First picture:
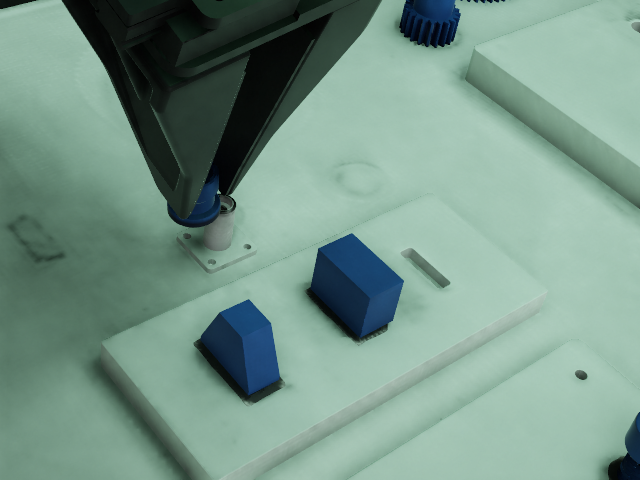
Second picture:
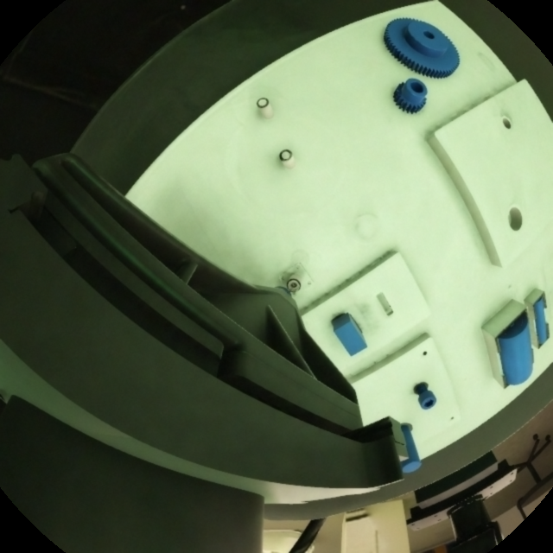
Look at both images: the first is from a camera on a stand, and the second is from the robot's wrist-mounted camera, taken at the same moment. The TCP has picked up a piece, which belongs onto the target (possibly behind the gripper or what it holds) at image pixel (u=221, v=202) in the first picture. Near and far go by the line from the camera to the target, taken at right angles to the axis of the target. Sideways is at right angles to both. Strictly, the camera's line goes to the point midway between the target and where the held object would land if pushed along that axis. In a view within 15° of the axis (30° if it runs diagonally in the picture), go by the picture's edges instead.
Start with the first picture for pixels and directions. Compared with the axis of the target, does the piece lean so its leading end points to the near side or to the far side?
far side
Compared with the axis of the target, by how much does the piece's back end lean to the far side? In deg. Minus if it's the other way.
-5
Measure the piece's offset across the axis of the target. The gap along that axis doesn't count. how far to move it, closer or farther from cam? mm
farther, 7.1 mm
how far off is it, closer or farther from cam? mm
closer, 7.1 mm
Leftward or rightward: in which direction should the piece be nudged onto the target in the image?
Rightward
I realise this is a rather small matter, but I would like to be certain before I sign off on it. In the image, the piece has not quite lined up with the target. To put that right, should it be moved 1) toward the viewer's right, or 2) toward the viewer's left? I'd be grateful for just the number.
1
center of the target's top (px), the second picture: (293, 285)
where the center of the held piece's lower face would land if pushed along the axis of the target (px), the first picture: (193, 217)
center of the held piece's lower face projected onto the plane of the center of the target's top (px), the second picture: (281, 296)
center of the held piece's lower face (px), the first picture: (193, 209)
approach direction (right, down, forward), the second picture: [0.18, -0.20, 0.96]
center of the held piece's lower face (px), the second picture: (280, 297)
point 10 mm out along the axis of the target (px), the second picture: (291, 290)
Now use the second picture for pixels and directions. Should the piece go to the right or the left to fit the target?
It should go to the right.
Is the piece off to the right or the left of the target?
It's off to the left.
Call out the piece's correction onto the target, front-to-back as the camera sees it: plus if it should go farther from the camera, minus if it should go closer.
-9.4 mm
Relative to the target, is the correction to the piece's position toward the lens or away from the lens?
Toward the lens
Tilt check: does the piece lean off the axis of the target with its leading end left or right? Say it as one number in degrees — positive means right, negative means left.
2
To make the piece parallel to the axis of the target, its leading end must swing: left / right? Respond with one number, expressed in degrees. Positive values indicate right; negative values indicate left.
-2
